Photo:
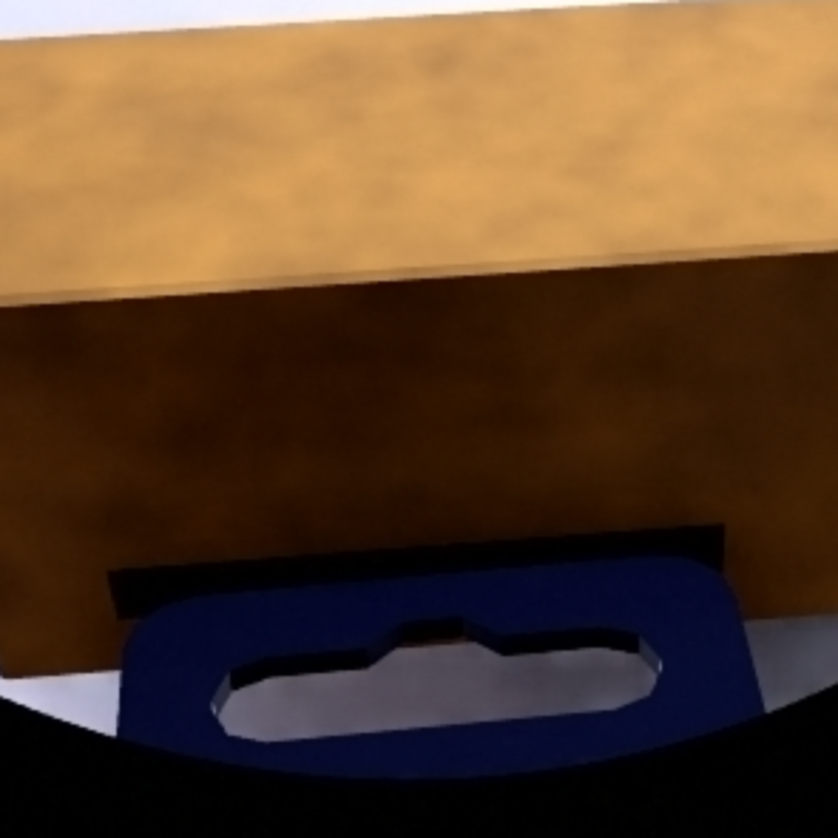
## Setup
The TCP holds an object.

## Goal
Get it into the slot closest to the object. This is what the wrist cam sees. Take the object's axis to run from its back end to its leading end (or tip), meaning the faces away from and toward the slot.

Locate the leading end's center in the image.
x=428, y=584
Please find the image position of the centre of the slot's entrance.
x=421, y=571
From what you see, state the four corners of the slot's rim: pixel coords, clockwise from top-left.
x=106, y=570, x=725, y=523, x=722, y=573, x=116, y=620
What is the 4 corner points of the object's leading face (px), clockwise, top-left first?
x=150, y=599, x=700, y=550, x=699, y=570, x=154, y=619
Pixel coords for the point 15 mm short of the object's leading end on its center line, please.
x=442, y=735
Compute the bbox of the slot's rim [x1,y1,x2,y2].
[106, 523, 725, 620]
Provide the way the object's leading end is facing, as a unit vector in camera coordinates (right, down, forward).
[-0.11, -0.67, 0.73]
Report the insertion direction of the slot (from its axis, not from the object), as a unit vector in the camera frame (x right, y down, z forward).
[-0.11, -0.68, 0.72]
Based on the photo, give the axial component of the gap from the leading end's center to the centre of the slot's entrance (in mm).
5.4 mm
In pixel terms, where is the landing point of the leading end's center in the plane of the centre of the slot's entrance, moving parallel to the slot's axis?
x=424, y=534
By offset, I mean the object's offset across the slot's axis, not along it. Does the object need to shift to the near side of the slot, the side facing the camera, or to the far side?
far
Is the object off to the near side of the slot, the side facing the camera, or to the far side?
near
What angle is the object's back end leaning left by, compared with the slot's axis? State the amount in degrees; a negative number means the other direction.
0
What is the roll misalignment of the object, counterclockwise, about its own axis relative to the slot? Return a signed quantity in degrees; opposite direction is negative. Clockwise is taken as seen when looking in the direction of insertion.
+1
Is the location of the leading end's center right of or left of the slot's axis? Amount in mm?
Right, 0.5 mm
